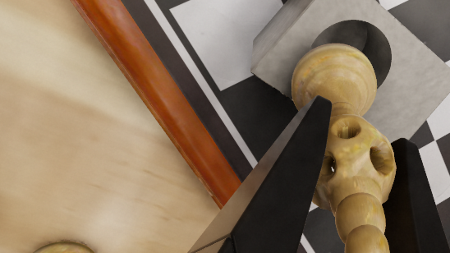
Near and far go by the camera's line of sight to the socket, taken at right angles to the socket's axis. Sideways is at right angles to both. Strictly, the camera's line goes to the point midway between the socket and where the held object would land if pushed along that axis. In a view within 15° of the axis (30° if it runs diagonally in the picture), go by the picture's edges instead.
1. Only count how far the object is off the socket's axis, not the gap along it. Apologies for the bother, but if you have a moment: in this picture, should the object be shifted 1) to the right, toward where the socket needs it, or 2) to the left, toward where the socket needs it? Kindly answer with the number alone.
1

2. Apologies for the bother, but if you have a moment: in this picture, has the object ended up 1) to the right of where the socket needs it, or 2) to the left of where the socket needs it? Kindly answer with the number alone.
2

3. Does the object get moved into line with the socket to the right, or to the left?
right

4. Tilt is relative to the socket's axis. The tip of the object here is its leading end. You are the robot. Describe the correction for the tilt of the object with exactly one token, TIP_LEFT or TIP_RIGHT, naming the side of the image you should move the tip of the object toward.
TIP_LEFT

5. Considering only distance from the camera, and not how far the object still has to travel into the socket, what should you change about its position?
Move it closer to the camera

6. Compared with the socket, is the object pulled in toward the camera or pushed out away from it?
Pushed out
